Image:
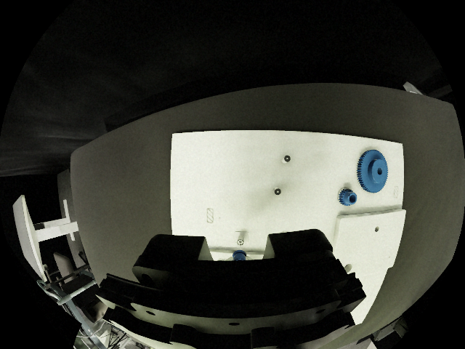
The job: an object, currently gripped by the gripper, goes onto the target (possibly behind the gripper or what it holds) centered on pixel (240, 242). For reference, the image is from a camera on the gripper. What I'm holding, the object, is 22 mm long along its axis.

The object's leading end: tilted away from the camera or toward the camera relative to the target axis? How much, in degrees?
Hard to tell from this view: somewhere between 12.0° toward and 27.0° away. I'd look again from closer, or from another side.
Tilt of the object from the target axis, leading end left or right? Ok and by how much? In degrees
Hard to tell from this view: somewhere between 33.0° left and 1.0° right. A closer look or another angle would help.
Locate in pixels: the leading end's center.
(239, 255)
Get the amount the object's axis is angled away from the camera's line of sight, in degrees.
36.2°
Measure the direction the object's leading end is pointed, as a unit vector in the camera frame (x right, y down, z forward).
[0.02, -0.13, 0.99]
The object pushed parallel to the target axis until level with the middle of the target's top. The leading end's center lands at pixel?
(242, 242)
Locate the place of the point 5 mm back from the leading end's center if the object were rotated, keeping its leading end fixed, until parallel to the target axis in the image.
(239, 257)
